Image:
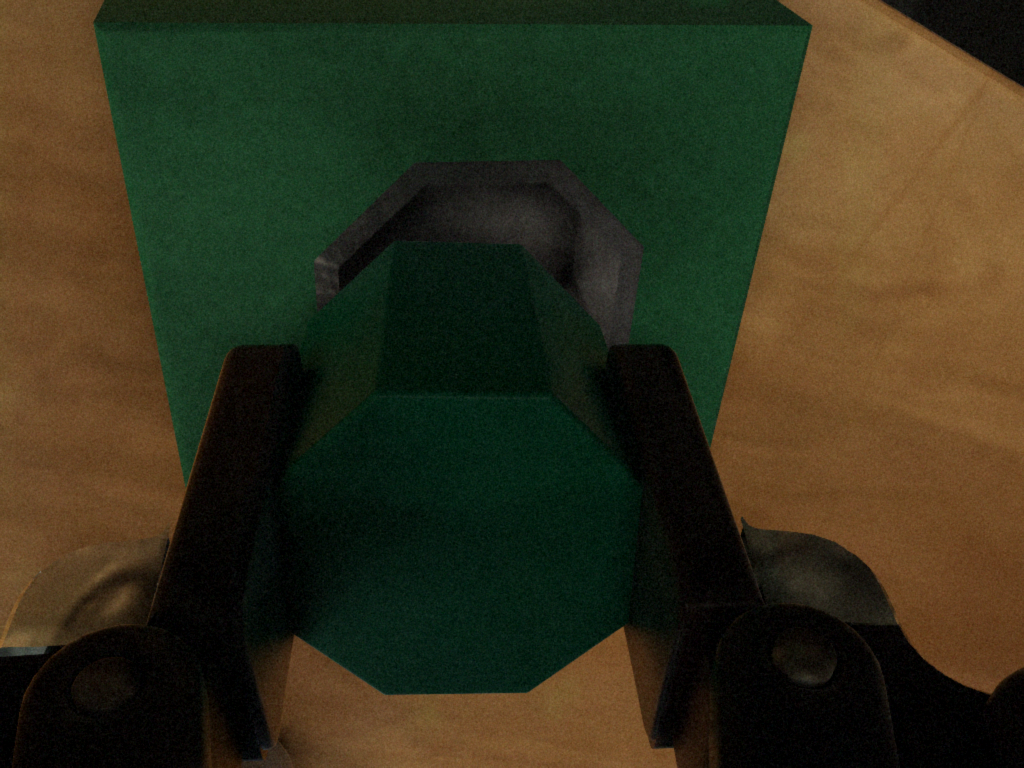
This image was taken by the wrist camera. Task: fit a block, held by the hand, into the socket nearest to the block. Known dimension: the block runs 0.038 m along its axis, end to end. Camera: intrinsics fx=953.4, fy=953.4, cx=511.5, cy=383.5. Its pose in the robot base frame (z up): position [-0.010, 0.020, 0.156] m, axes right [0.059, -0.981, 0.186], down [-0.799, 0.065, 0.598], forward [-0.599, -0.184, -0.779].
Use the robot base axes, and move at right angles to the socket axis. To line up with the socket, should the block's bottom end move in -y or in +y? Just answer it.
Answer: -y
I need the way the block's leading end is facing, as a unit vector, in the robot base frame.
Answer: [-0.14, -0.13, -0.98]
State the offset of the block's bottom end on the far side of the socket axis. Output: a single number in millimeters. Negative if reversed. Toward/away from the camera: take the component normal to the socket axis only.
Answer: 0.8
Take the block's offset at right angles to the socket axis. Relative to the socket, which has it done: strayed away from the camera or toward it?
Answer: away
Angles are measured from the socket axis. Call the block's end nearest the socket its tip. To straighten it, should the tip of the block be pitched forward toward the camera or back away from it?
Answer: The tip should be pitched forward toward the camera.
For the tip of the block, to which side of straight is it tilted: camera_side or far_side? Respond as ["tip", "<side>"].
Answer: ["tip", "far_side"]
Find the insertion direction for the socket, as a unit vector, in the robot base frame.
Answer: [0.00, 0.00, -1.00]
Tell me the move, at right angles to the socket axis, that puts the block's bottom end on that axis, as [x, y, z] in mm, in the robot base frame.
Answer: [2.2, -5.3, 0.0]
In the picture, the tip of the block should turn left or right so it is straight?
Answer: left
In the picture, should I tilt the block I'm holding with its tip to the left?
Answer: Yes
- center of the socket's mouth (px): (481, 311)
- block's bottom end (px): (454, 374)
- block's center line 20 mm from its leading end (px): (456, 458)
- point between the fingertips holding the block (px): (455, 402)
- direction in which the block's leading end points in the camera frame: [-0.06, -0.49, 0.87]
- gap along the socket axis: 11.4 mm
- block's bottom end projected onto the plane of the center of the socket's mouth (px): (443, 326)
